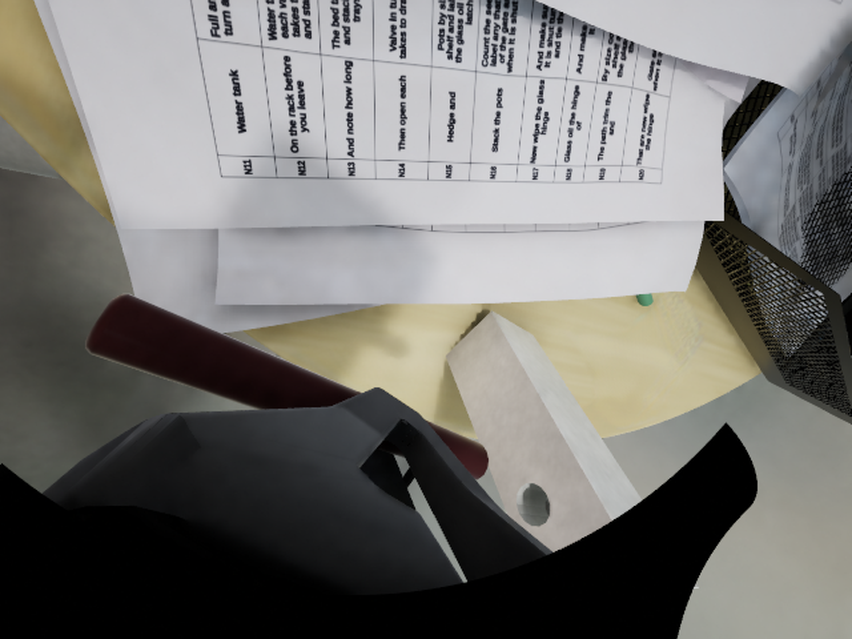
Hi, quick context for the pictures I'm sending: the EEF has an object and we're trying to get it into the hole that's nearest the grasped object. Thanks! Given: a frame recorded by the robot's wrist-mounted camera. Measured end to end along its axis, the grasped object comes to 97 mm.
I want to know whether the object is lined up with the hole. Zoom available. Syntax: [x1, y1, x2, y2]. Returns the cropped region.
[430, 400, 590, 560]
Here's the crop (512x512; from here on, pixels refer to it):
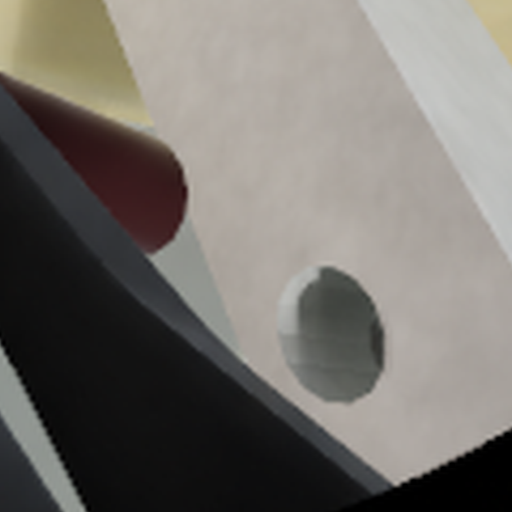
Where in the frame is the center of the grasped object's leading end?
(150, 197)
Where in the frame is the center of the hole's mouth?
(329, 333)
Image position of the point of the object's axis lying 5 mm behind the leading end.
(116, 184)
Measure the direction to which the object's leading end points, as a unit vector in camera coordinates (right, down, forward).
[0.70, 0.44, 0.56]
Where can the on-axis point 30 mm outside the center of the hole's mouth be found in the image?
(148, 305)
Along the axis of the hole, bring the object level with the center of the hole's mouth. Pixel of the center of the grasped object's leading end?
(359, 245)
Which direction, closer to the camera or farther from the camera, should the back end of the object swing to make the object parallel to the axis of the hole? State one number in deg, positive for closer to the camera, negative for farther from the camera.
-1.8
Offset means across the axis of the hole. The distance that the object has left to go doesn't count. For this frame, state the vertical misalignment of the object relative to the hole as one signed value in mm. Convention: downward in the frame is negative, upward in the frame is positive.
+9.5 mm
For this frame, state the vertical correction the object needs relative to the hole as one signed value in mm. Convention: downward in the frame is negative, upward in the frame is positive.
-9.5 mm
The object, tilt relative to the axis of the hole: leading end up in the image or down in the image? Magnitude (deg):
4.8 deg down
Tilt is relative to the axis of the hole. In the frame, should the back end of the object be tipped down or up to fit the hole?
down
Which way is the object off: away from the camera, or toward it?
toward
